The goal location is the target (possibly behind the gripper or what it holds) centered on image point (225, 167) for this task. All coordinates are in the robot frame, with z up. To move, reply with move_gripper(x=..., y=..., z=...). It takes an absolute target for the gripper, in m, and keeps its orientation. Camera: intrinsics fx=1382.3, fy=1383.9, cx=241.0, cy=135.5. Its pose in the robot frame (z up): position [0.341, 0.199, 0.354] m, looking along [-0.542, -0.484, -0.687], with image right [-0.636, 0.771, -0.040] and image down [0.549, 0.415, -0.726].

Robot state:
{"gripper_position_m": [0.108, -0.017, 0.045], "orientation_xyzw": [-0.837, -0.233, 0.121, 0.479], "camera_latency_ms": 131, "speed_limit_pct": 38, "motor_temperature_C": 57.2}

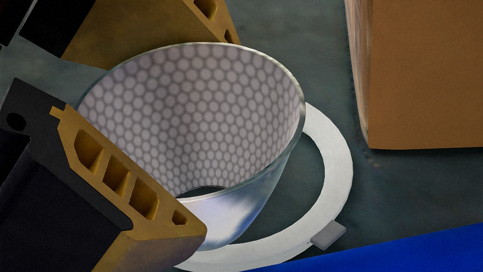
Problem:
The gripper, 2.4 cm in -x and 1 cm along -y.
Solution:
move_gripper(x=0.084, y=-0.027, z=0.045)
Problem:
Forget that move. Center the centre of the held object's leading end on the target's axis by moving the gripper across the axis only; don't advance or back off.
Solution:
move_gripper(x=0.082, y=-0.030, z=0.045)
